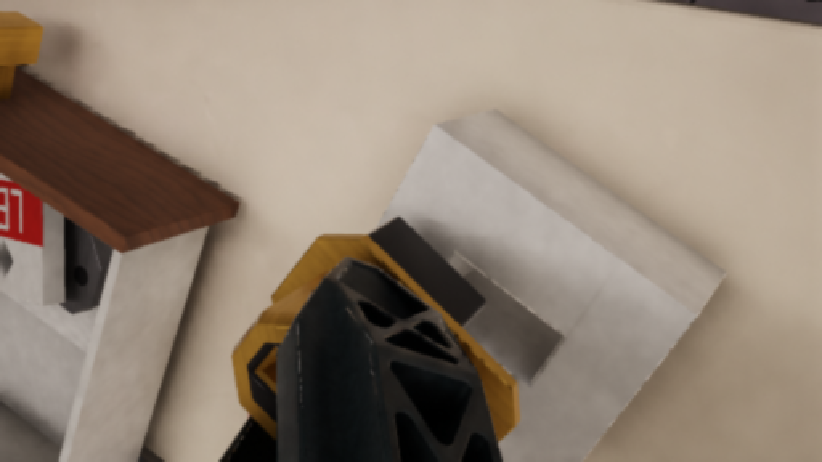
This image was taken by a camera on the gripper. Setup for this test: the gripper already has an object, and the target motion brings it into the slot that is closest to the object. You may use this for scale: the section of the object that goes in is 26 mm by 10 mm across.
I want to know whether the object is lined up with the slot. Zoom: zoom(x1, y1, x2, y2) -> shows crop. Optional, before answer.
zoom(270, 50, 650, 430)
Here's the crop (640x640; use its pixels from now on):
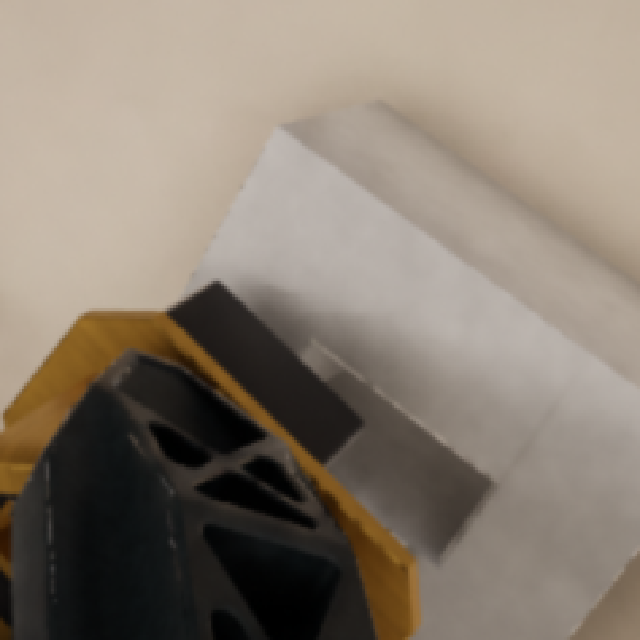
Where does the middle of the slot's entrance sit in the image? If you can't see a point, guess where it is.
[372, 451]
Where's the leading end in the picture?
[270, 374]
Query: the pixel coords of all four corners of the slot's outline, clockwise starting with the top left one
[307, 338], [496, 483], [438, 564], [257, 420]
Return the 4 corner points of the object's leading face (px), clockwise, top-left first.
[218, 274], [370, 422], [321, 473], [173, 327]
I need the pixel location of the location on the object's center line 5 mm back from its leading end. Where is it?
[253, 386]
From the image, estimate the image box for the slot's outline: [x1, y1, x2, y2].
[257, 338, 496, 564]
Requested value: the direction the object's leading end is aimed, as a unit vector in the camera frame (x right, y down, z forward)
[0.41, -0.27, 0.87]
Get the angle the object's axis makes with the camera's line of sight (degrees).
30
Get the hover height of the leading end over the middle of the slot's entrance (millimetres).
9
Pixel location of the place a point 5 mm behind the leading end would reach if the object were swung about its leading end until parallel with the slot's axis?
[251, 384]
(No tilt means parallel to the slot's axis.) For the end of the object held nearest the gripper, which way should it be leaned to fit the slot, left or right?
left
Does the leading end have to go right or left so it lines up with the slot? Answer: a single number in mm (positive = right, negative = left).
10
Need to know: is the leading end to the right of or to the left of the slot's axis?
Left
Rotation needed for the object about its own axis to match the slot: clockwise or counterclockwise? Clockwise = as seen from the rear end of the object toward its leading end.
Counterclockwise
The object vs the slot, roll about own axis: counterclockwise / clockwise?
Clockwise
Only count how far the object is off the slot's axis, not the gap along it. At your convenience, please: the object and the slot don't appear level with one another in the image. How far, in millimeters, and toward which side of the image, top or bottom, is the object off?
Toward the top, 11 mm
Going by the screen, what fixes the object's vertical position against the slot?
Bring it lower
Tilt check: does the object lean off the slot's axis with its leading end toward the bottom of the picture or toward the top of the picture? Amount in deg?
3° up
